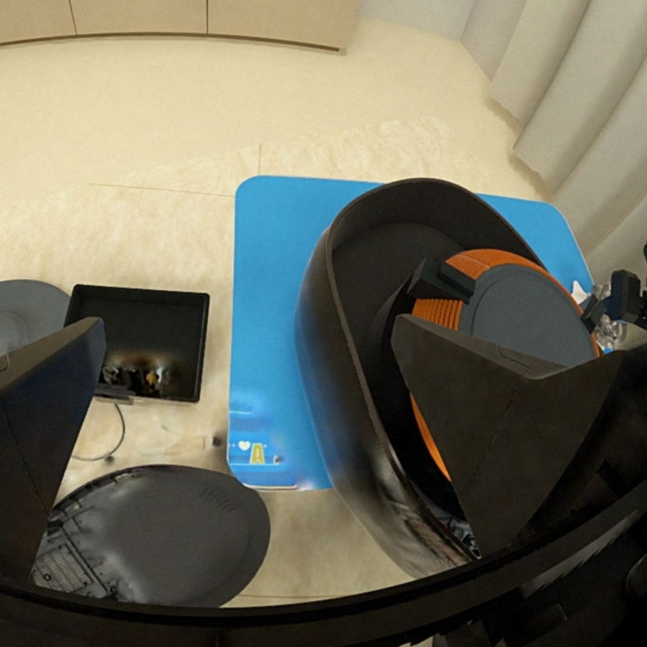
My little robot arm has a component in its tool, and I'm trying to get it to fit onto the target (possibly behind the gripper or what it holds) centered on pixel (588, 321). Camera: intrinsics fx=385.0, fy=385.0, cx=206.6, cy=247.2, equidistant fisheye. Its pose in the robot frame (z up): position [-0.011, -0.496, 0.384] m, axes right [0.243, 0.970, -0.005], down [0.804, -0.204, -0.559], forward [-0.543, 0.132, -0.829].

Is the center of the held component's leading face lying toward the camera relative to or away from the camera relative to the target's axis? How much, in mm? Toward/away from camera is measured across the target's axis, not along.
Unclear from this view: somewhere between 3.0 mm away and 16.0 mm away. A closer look or another angle would help.
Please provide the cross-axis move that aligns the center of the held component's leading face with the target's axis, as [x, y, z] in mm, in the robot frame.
[-6.6, -6.4, 0.0]
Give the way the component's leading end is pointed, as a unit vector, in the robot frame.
[-0.12, 0.05, -0.99]
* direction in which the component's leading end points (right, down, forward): [0.03, 0.45, 0.89]
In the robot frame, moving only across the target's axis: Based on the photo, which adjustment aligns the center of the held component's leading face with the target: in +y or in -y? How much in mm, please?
Can't tell exactly from this view: somewhere between 15.0 mm -y and 1.0 mm -y. I'd look again from closer, or from another side.
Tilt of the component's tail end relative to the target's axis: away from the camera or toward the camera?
toward
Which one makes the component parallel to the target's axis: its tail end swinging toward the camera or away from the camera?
away
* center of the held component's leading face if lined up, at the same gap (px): (600, 313)
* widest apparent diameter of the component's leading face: 65 px
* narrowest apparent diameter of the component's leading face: 31 px
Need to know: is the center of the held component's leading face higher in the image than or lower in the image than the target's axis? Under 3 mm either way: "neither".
lower
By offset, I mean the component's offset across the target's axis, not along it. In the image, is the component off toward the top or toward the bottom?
Bottom
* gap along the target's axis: 27.8 mm
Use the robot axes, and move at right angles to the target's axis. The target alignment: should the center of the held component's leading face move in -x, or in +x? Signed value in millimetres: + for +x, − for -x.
-6.6
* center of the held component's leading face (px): (603, 315)
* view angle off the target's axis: 58°
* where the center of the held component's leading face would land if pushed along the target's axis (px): (592, 324)
